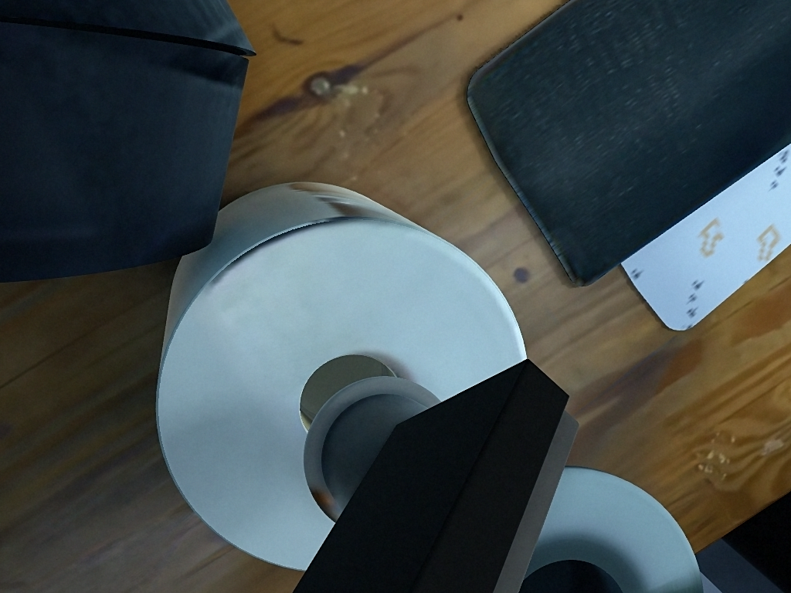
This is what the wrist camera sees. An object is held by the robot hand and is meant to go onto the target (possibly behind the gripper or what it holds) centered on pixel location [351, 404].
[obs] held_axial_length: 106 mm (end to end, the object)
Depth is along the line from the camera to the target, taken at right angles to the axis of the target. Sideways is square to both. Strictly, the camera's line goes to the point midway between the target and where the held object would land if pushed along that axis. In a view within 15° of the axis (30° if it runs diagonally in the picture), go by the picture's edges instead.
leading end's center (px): [381, 454]
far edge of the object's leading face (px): [415, 523]
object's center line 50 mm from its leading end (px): [437, 507]
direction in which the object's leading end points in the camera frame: [-0.23, -0.01, 0.97]
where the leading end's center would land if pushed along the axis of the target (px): [365, 418]
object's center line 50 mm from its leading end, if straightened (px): [432, 561]
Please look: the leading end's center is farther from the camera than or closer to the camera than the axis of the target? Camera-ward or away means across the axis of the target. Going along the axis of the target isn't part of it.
farther
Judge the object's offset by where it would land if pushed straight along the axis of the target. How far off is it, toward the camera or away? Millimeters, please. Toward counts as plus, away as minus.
-5.7 mm
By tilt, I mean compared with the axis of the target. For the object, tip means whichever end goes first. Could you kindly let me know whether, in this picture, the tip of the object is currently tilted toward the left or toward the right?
The tip is tilted toward the left.
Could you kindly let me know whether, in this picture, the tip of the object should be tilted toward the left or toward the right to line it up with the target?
The tip should be tilted toward the right.
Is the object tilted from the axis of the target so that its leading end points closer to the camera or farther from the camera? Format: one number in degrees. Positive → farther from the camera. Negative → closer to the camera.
+11
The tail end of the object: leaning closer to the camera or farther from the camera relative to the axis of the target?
closer
